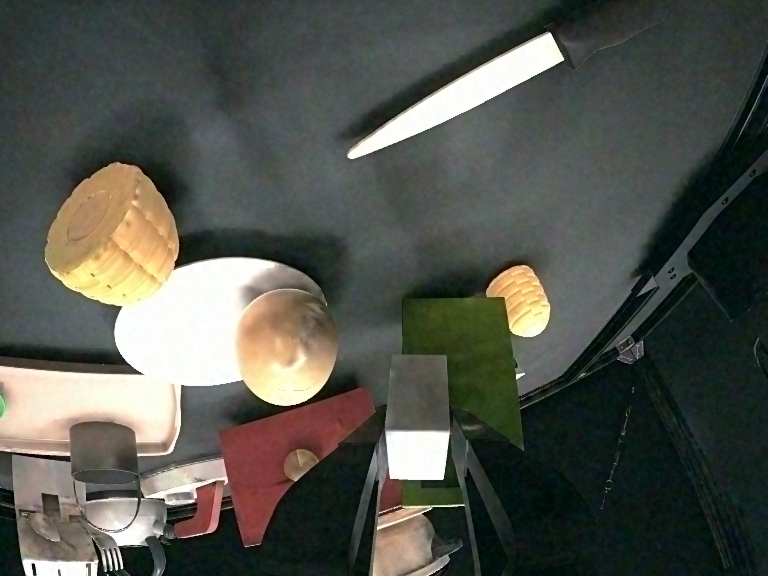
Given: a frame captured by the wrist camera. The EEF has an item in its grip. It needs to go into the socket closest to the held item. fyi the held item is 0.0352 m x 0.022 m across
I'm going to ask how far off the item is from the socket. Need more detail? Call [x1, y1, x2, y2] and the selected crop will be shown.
[340, 370, 510, 540]
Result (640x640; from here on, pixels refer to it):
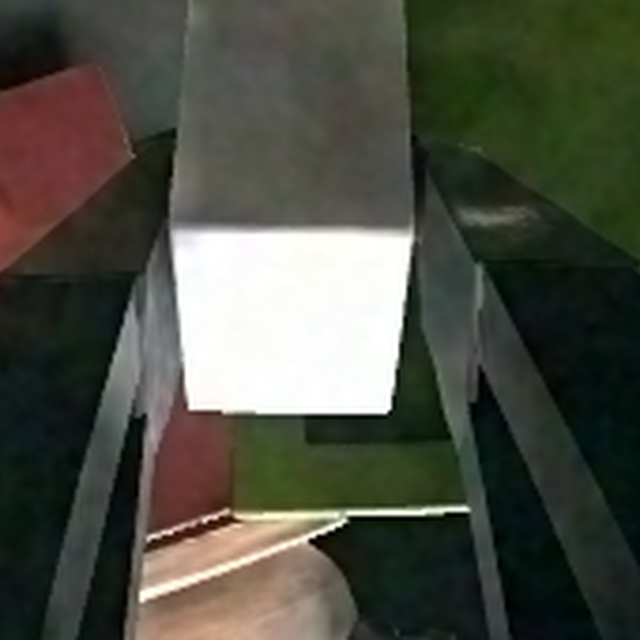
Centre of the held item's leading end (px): (293, 277)
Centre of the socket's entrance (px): (397, 294)
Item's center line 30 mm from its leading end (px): (295, 113)
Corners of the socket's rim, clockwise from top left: (297, 152), (486, 147), (499, 438), (299, 445)
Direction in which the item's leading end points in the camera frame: [0.06, 0.82, 0.57]
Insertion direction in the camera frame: [0.06, 0.55, 0.83]
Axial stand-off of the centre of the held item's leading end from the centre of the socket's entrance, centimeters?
Hard to tell when looking along the axis: about 0.7 to 2.6 cm. A look from the side would settle it.
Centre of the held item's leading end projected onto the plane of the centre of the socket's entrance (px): (289, 300)
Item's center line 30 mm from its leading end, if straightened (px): (301, 221)
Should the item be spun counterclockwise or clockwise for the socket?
Counterclockwise
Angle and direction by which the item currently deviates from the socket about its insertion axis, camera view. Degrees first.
2° clockwise
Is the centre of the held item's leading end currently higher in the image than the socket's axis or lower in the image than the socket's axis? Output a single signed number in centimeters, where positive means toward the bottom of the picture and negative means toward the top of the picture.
0.0
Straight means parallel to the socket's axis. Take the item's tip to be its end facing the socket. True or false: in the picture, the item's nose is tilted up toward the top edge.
False
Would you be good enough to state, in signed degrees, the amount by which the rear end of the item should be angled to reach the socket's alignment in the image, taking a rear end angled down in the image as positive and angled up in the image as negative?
+21°
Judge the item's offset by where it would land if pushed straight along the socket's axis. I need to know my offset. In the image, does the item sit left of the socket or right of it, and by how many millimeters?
Left of it, 13 mm
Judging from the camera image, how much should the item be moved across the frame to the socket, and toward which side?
13 mm toward the right
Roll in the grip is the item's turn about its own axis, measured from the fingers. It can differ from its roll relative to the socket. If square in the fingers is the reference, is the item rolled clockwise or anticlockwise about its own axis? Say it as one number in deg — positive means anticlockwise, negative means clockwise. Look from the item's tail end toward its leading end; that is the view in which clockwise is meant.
-2
